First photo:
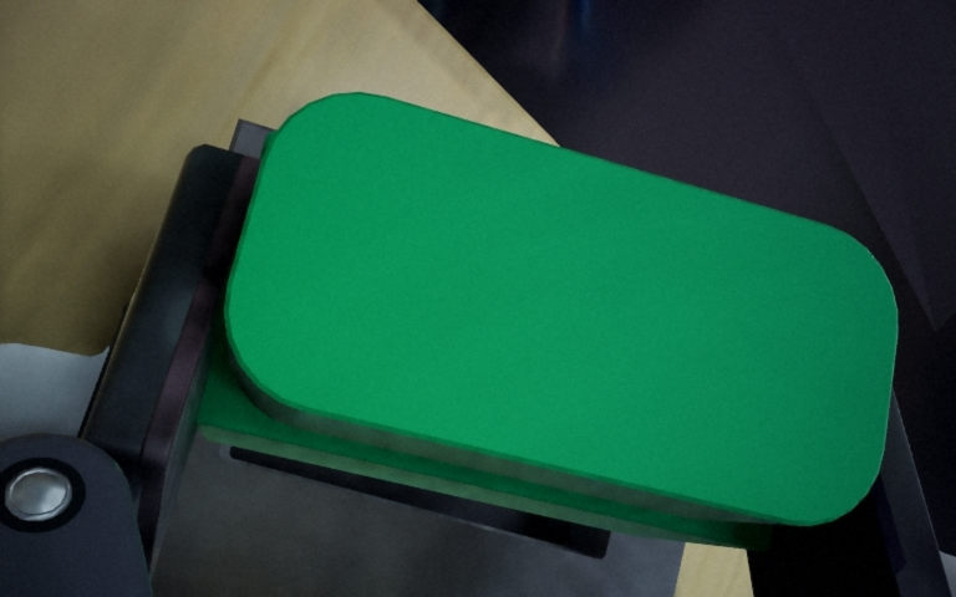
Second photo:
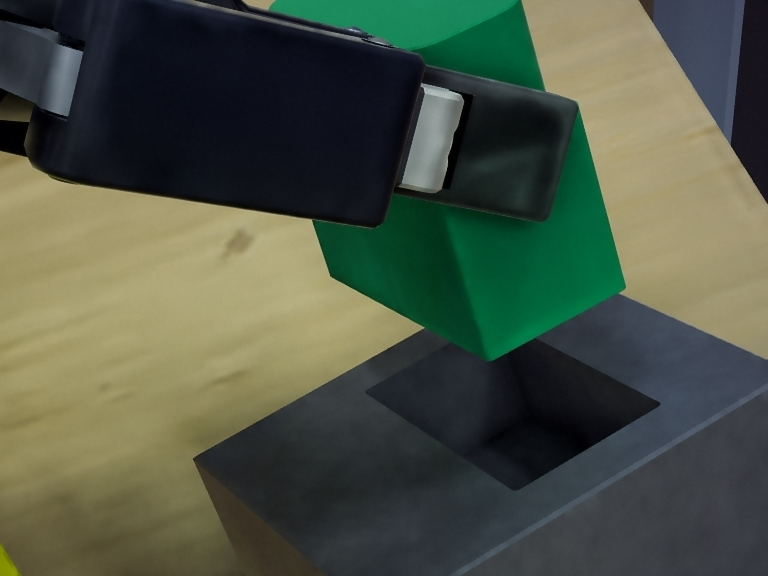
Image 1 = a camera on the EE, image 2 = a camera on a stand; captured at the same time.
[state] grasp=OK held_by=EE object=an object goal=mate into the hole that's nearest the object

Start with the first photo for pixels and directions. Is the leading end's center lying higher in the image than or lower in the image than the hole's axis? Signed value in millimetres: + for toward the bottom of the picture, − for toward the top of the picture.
-3.3
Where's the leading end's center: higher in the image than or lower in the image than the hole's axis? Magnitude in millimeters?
Higher, 3.3 mm
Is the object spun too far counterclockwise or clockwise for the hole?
Counterclockwise
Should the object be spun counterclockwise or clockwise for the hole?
Clockwise
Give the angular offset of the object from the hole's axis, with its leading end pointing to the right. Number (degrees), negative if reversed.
-3
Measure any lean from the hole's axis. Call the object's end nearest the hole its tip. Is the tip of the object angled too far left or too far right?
Too far left
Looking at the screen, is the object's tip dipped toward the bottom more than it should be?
Yes
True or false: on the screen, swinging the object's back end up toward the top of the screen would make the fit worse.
True
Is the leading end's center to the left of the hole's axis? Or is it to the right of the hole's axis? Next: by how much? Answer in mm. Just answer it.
Left, 1.7 mm
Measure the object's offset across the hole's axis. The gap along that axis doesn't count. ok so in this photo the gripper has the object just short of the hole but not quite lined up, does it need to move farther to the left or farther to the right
farther to the right
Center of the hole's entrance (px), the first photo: (442, 411)
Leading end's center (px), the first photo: (454, 380)
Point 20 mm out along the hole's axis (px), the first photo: (461, 405)
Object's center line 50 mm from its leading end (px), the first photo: (559, 325)
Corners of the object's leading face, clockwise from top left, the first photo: (261, 219), (677, 329), (641, 537), (201, 439)
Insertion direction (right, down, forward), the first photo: [-0.17, 0.14, 0.97]
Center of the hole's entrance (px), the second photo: (504, 397)
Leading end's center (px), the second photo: (470, 281)
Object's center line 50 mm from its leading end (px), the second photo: (400, 44)
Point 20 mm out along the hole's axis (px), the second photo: (471, 310)
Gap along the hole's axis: 24.2 mm
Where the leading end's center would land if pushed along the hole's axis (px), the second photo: (509, 387)
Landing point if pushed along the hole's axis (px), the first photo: (432, 390)
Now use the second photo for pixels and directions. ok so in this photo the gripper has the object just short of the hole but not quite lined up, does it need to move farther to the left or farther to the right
farther to the left
